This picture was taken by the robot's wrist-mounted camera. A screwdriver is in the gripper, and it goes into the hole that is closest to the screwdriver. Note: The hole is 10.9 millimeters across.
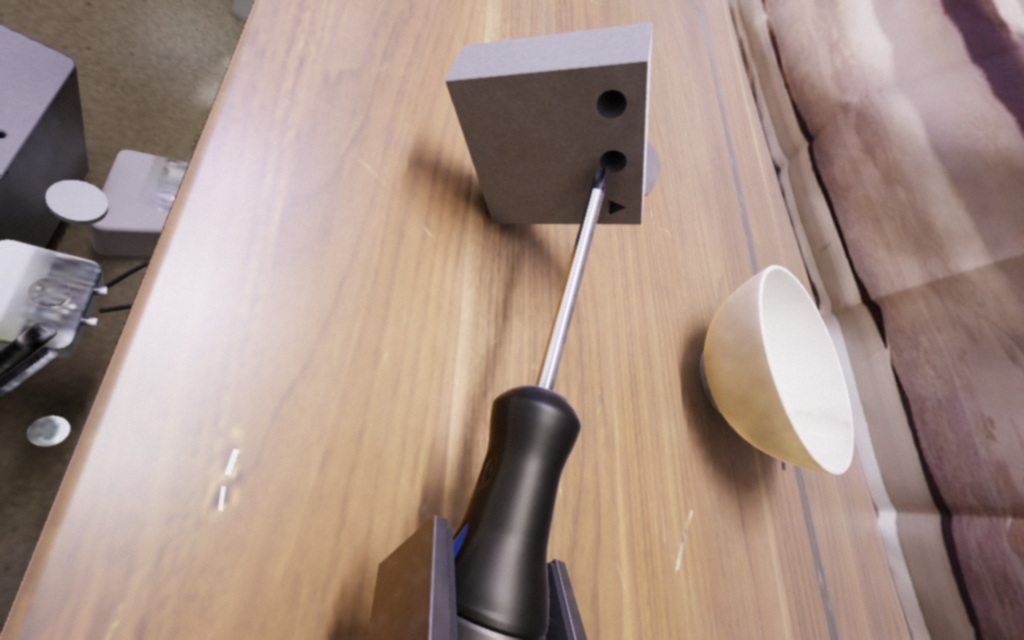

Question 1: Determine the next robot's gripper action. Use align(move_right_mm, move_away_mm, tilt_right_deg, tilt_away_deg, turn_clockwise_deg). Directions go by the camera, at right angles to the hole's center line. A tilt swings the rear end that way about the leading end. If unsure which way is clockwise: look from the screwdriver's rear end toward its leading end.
align(3.5, -2.2, 4, -5, 0)

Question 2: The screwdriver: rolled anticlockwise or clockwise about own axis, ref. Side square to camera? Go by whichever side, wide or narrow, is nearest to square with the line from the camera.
anticlockwise
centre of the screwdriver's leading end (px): (603, 169)
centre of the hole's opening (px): (613, 161)
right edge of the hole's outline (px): (626, 163)
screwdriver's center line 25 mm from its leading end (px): (590, 214)
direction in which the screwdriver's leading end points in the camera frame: [0.28, -0.86, 0.43]
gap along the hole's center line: 3 mm
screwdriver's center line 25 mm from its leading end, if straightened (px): (595, 211)
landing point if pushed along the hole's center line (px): (603, 165)
